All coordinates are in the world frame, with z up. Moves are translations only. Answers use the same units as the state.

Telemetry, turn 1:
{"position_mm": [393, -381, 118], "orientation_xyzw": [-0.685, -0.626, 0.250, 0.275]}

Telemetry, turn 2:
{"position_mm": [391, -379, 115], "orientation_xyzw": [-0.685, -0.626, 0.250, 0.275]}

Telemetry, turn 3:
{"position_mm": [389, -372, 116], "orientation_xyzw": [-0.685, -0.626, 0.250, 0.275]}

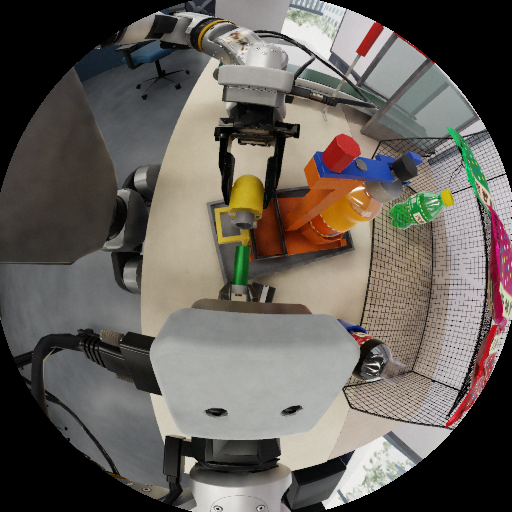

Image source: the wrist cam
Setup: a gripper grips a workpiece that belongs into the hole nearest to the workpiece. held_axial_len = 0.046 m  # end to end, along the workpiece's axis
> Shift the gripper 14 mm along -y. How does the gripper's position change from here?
[0, -14, 0]
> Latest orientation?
[-0.685, -0.626, 0.250, 0.275]
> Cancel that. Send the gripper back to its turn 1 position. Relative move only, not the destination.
[4, -9, 2]
